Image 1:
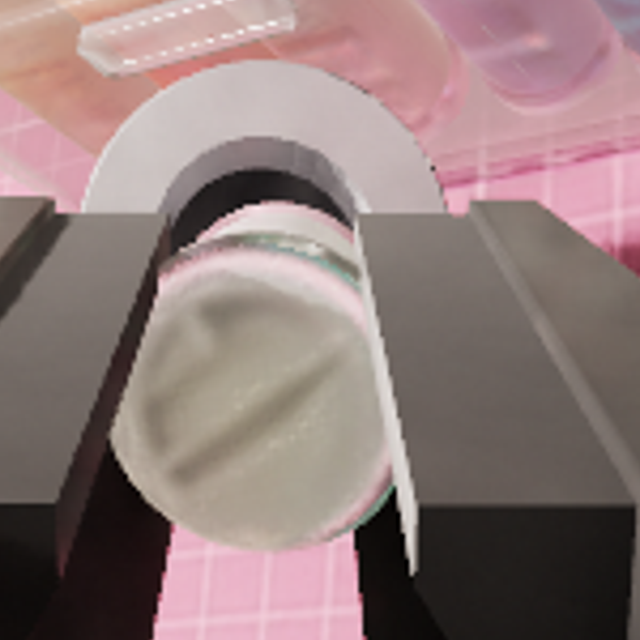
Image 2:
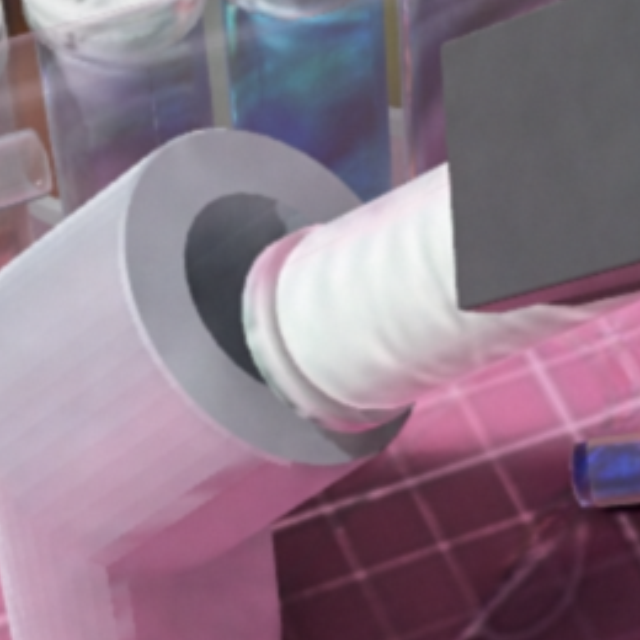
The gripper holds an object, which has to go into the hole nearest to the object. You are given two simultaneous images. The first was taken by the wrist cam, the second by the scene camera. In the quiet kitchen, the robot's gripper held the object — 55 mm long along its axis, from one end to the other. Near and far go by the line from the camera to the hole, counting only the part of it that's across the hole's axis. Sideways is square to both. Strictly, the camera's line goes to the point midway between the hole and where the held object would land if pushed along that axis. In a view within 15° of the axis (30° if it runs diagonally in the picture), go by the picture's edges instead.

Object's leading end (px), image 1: (282, 308)
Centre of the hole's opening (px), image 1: (266, 250)
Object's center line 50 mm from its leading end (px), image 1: (255, 365)
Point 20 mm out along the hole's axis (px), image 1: (267, 232)
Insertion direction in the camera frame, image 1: [-0.04, -0.05, 1.00]
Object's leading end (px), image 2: (324, 335)
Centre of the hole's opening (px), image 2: (278, 294)
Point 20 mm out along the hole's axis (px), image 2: (407, 203)
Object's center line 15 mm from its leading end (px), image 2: (418, 284)
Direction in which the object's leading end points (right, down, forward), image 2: [-0.65, 0.33, 0.69]
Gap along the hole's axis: 3.2 mm
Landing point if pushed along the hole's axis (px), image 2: (303, 349)
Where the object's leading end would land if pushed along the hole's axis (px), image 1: (281, 309)
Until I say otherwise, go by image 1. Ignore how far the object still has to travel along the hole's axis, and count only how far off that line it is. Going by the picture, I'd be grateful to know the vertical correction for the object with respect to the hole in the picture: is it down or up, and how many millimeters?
Up, 5.7 mm
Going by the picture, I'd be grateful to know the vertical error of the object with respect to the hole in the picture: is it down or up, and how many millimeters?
Down, 5.7 mm
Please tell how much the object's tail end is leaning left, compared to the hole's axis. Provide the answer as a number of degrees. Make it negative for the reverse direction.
3
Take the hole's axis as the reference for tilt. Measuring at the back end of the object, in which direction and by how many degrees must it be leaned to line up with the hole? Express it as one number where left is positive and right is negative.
-3°
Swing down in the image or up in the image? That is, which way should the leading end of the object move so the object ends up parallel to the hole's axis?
Down
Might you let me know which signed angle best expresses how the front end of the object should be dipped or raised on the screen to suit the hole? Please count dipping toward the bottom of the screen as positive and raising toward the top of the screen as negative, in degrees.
+6°
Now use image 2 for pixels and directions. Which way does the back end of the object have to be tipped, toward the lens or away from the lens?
Away from the lens
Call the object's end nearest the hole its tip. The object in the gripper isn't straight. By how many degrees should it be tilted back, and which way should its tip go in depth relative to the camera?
6°, tip toward the camera
